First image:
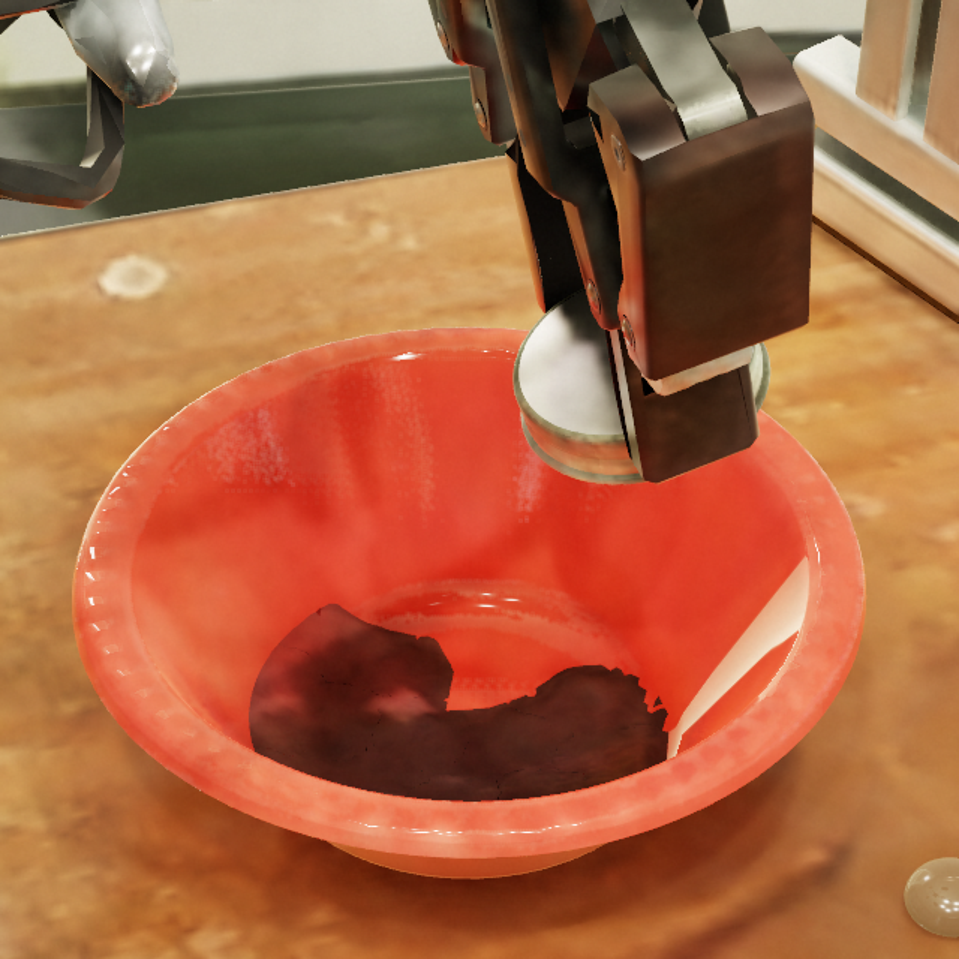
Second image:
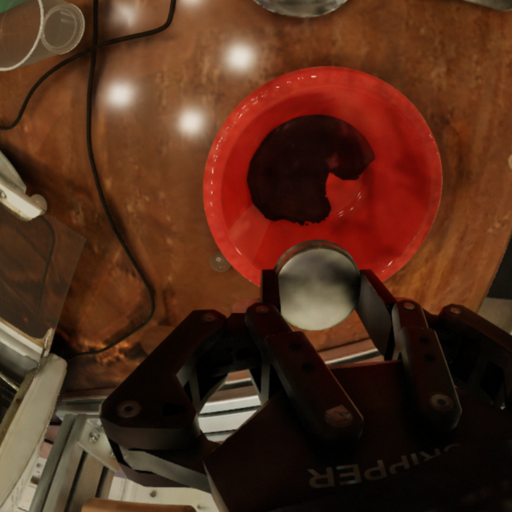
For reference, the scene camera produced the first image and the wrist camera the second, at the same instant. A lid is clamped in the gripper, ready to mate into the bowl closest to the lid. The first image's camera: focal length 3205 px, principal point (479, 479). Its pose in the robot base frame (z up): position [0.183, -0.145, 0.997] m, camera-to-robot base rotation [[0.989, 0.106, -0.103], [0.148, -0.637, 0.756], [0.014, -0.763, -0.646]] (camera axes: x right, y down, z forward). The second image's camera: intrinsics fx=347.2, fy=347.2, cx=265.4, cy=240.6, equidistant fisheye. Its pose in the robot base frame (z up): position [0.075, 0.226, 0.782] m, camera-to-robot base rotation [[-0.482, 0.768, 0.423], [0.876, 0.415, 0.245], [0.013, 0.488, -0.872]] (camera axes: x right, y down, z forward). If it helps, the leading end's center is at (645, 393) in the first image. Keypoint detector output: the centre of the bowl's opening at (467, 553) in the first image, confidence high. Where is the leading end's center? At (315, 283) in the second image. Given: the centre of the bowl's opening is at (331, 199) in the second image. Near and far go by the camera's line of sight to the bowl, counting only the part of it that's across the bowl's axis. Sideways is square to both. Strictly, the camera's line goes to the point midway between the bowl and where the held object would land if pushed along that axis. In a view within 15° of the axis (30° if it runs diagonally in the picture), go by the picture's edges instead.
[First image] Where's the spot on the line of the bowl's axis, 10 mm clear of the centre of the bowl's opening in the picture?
(467, 512)
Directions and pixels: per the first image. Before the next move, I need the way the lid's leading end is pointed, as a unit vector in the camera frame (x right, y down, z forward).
[0.27, 0.68, 0.68]
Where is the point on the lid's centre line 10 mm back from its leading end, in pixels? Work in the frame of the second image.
(318, 290)
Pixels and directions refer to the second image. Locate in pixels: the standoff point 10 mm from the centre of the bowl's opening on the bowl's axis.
(335, 206)
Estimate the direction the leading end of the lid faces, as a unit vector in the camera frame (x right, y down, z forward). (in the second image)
[-0.03, -0.21, 0.98]
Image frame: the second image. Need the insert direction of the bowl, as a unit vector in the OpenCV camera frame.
[-0.01, -0.49, 0.87]
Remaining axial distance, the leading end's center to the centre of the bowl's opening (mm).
41 mm
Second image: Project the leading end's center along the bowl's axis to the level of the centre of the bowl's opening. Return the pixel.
(306, 243)
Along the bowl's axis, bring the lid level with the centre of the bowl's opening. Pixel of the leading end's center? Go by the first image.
(635, 564)
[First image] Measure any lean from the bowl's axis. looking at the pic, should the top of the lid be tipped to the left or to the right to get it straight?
right
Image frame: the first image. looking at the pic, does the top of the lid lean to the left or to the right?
left
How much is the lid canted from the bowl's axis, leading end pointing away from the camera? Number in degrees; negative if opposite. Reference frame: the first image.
+6
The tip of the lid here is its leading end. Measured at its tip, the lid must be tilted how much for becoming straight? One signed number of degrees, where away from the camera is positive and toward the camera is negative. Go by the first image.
-6°
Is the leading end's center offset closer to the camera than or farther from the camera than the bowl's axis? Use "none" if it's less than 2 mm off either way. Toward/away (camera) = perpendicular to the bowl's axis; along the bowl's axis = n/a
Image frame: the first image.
none
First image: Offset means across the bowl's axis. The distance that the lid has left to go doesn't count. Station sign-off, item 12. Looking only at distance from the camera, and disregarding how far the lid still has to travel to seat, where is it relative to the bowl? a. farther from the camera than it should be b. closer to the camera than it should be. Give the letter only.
b
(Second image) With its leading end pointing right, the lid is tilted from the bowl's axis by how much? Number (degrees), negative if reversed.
-7
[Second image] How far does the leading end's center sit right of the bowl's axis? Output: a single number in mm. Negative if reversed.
-22
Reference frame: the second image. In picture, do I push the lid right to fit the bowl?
Yes
